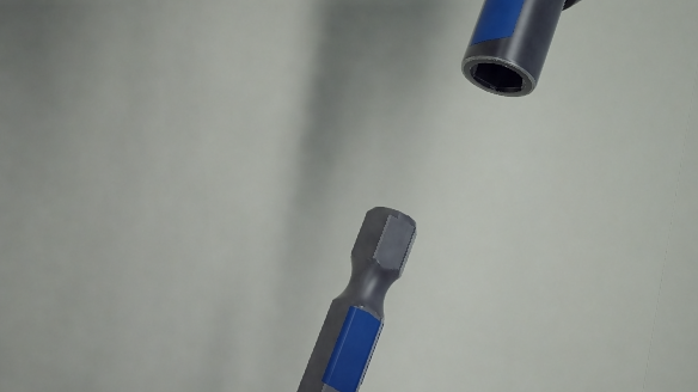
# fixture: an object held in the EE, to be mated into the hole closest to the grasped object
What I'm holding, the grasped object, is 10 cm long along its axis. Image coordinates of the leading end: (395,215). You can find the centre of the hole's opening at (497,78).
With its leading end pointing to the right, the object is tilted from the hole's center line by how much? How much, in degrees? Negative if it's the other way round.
1
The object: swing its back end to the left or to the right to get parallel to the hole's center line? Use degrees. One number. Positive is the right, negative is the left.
1
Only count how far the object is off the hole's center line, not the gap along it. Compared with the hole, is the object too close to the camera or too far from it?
Too close
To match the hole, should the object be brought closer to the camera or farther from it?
Farther
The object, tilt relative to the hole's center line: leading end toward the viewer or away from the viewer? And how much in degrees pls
toward, 1 degree
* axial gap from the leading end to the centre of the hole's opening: 22.7 mm
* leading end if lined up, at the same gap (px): (441,236)
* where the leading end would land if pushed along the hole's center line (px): (454,56)
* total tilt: 1 degree
